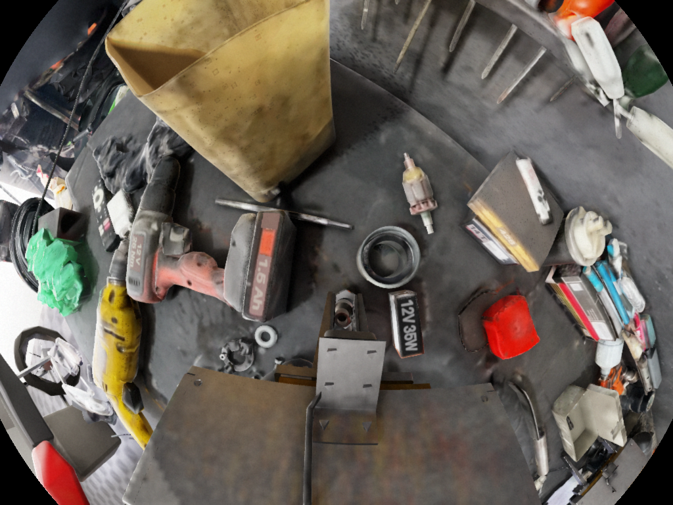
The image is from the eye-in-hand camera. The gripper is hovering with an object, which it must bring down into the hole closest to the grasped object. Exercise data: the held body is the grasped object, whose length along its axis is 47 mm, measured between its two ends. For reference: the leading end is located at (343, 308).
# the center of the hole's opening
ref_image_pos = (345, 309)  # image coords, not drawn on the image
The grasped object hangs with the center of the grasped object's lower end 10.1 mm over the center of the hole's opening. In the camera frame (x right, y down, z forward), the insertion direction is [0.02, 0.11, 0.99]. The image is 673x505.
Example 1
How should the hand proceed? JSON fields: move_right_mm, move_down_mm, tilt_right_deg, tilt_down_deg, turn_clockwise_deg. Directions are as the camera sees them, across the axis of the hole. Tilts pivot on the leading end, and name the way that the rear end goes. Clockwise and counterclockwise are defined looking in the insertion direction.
{"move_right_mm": 2.4, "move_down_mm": 1.7, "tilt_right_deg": 2, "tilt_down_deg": -5, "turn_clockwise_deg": 0}
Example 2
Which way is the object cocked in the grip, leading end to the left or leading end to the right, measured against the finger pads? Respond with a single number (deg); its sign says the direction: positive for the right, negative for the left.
3
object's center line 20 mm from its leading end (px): (342, 313)
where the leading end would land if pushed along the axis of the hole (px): (343, 307)
